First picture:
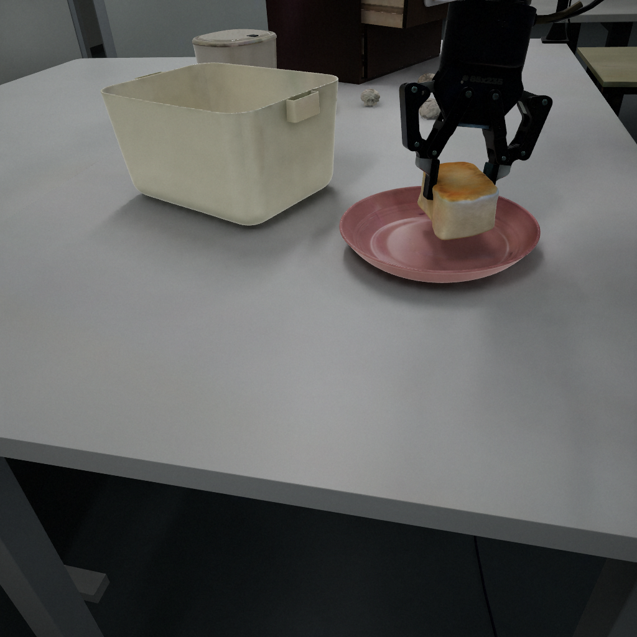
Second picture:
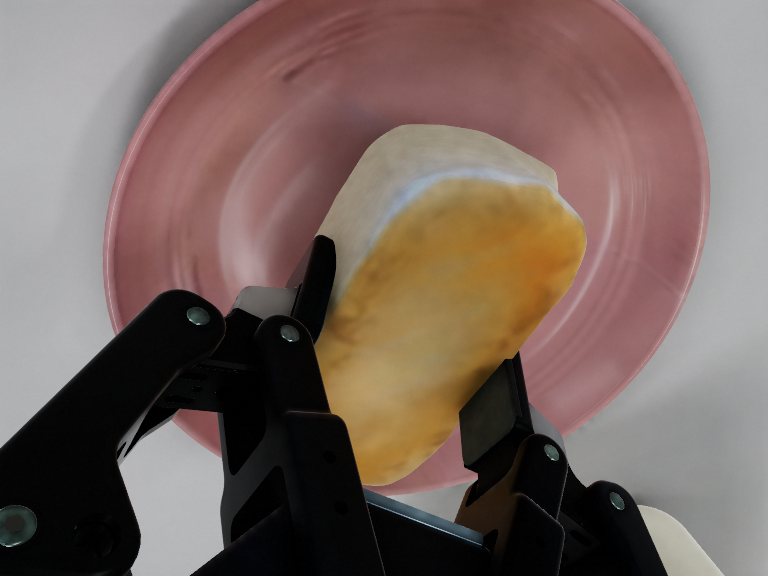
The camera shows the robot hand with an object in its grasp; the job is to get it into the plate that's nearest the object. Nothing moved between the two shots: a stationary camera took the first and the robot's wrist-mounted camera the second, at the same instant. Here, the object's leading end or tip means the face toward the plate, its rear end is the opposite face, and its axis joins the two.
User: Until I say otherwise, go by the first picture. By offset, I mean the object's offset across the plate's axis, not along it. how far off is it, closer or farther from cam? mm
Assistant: farther, 4 mm
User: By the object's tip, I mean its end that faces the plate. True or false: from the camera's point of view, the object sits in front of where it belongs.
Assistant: False
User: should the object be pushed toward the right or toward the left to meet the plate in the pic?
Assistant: toward the left
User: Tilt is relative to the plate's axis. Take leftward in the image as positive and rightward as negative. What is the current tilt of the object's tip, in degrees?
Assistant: -5°
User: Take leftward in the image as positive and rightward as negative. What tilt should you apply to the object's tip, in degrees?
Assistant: 5°
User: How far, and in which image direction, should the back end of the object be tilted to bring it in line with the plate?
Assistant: 5° to the right
